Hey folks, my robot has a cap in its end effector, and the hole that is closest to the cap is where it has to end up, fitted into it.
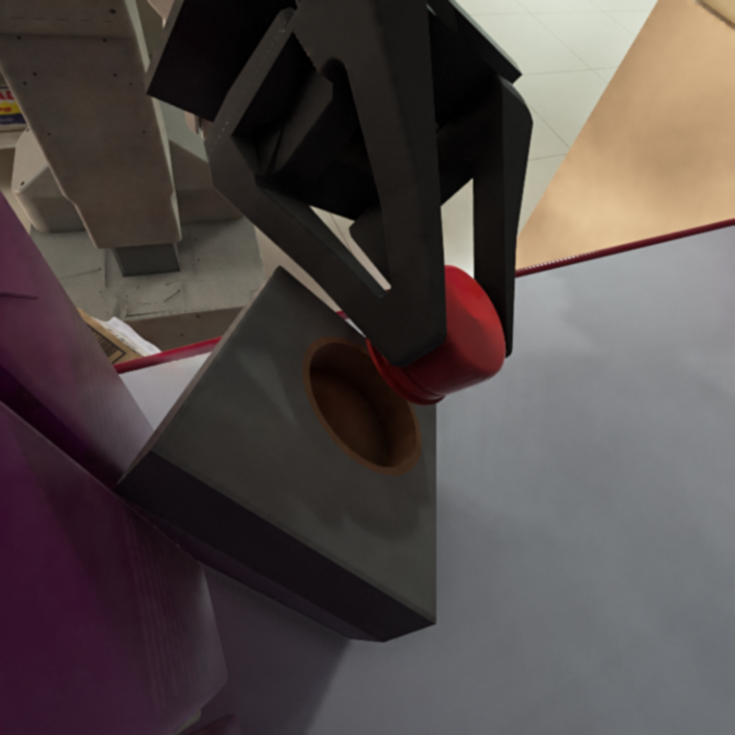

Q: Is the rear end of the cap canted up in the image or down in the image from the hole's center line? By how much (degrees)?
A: 10° down

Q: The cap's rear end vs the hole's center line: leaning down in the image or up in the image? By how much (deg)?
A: 10° down

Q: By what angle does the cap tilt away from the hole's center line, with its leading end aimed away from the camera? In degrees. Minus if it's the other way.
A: +11

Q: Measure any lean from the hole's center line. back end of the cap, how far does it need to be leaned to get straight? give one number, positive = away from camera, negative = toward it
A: +11°

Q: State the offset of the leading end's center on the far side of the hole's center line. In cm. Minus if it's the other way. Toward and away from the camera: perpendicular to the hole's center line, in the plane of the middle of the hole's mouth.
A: +0.69

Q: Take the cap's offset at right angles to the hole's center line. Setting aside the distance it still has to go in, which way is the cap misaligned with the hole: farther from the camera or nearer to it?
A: Farther
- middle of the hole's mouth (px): x=366, y=401
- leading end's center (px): x=408, y=347
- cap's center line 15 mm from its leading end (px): x=453, y=325
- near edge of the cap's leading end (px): x=375, y=369
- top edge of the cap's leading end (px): x=377, y=293
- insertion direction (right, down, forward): [-0.67, 0.55, 0.50]
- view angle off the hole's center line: 57°
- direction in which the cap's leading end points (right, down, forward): [-0.68, 0.34, 0.65]

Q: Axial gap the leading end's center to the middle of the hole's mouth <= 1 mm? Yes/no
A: no
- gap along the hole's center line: 1.64 cm
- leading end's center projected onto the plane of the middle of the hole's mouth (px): x=367, y=380
